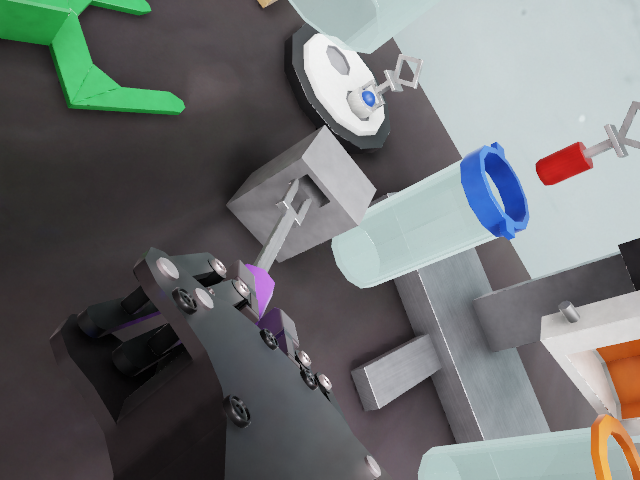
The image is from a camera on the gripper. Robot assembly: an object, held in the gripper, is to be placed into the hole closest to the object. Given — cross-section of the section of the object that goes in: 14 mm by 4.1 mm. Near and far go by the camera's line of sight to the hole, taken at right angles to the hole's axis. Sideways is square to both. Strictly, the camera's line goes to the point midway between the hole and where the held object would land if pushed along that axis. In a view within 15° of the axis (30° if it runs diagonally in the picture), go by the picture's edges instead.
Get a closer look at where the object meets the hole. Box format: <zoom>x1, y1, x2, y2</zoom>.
<zoom>240, 150, 360, 270</zoom>
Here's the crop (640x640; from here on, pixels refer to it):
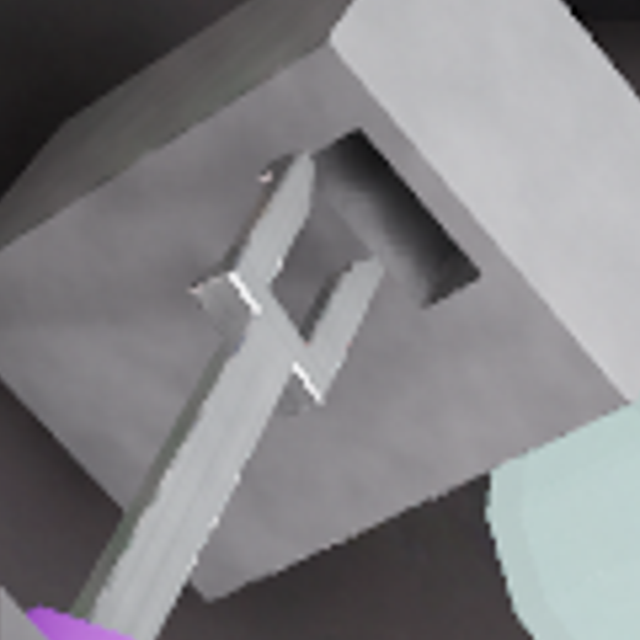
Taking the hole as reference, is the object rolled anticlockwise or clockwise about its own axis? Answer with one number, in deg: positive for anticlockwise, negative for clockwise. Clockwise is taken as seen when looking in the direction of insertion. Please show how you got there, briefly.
Across its leading end, its midline runs from (284, 154) to (368, 279)
Matched to the hole, that would run from (276, 159) to (376, 275)
So it's rolled about 8° clockwise
Answer: -8
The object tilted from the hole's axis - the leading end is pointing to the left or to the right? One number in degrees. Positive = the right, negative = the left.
-3
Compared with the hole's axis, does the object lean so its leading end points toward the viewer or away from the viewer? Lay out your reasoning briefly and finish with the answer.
Leading end at (327, 217)
50 mm back along its center line: (153, 542)
If it were straight, that would be at (89, 575)
The difference has a component of 57.2 px toward the viewer
At about 8.62 px/mm, that's 57.2 / 8.62 = 6.6 mm
Its rear end leans asin(6.6 / 50) = 8° that way, so its leading end points away from the viewer
Answer: away
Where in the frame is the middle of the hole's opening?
(390, 220)
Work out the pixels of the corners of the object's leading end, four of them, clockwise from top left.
(266, 163), (303, 145), (387, 271), (350, 287)
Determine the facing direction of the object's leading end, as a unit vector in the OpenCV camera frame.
[0.23, -0.56, 0.79]
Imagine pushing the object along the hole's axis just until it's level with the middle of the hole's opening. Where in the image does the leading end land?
(346, 188)
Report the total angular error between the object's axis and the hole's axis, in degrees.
8°
